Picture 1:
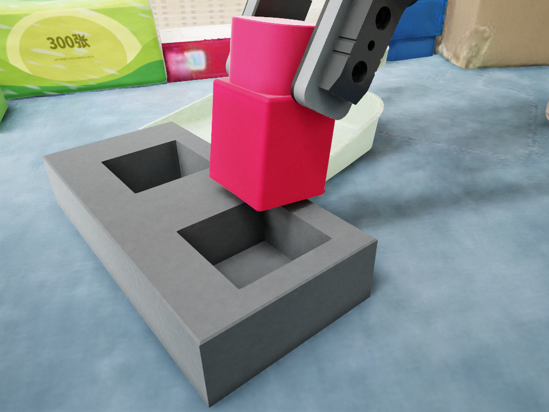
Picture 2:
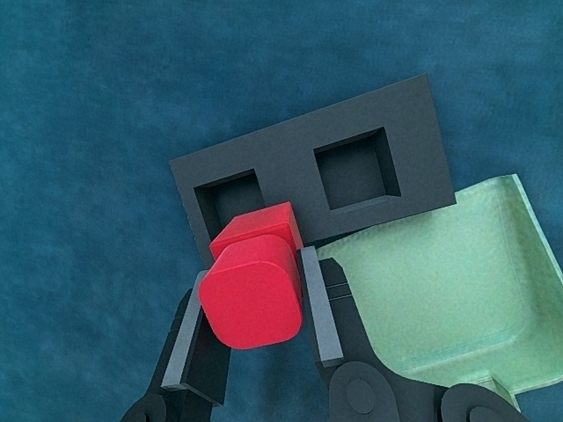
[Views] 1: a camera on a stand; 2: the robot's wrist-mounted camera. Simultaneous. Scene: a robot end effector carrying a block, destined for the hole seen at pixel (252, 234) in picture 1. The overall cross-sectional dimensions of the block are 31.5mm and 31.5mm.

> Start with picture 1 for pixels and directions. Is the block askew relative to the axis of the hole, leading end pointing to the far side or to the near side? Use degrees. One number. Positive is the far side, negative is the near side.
-5
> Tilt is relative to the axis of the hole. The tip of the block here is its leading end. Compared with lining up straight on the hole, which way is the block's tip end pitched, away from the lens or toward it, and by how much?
Toward the lens, 5°
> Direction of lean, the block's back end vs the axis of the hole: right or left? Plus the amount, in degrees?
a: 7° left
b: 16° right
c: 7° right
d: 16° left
c
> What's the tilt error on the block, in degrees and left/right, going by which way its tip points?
7° left
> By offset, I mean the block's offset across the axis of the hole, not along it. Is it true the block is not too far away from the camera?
No
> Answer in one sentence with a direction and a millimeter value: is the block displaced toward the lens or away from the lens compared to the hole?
It is displaced 25.3 mm away from the lens.
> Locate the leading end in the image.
(266, 186)
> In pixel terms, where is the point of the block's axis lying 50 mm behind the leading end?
(279, 46)
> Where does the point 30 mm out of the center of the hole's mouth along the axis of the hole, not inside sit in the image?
(248, 152)
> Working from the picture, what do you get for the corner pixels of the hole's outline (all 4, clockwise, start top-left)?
(175, 231), (263, 194), (332, 238), (239, 289)
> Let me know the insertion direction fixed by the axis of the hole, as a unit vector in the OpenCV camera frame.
[0.02, 0.85, 0.53]
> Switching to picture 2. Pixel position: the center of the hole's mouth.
(233, 209)
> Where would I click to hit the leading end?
(270, 235)
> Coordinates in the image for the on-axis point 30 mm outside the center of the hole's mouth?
(210, 217)
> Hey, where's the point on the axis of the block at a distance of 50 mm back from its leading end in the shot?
(254, 292)
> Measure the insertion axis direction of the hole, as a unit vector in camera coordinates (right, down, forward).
[0.10, -0.12, 0.99]
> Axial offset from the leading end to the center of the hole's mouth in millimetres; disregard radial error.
4.1 mm
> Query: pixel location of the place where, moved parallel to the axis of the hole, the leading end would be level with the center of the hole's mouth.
(271, 234)
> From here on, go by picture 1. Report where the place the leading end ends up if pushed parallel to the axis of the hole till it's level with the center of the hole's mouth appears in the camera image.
(266, 195)
